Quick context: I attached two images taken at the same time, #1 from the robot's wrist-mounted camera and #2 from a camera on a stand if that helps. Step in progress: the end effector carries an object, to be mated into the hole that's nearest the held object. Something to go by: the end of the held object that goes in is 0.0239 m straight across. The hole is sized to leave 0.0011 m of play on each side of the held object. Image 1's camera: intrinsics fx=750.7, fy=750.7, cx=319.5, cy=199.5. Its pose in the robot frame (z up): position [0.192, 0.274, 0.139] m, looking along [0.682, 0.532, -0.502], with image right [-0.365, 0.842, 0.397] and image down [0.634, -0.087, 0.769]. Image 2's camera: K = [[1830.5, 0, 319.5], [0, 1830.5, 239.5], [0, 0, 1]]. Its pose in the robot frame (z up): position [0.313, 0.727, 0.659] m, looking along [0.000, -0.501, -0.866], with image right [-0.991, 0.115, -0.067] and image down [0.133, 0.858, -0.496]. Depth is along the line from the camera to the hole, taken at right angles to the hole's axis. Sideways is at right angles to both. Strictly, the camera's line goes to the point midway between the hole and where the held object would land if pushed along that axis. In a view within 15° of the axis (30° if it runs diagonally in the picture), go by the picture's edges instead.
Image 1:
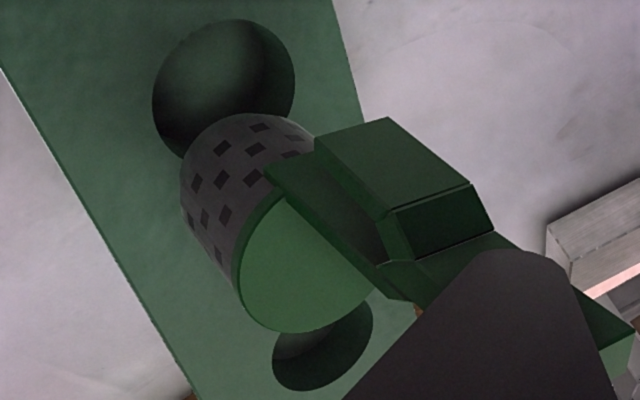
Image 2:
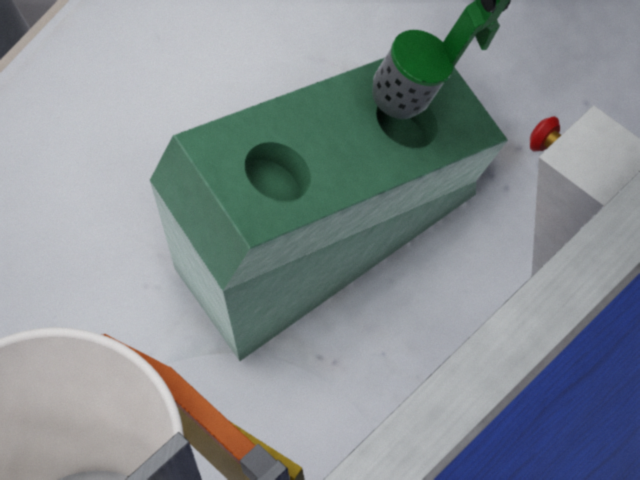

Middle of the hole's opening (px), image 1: (227, 96)
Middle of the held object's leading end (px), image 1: (237, 171)
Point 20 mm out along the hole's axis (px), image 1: (283, 141)
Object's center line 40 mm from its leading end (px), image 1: (374, 307)
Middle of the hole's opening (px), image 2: (407, 120)
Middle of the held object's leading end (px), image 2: (396, 98)
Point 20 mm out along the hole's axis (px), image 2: (427, 90)
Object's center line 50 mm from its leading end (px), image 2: (447, 18)
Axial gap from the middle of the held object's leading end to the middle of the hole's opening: 11 mm
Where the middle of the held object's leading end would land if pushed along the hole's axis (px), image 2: (385, 113)
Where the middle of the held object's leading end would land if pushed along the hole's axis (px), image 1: (211, 146)

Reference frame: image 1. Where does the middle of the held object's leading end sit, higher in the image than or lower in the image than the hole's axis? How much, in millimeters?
Lower, 8 mm

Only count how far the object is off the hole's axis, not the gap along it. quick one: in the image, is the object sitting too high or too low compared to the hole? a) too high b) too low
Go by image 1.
b

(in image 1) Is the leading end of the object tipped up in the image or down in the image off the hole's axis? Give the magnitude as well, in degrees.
Up, 1°
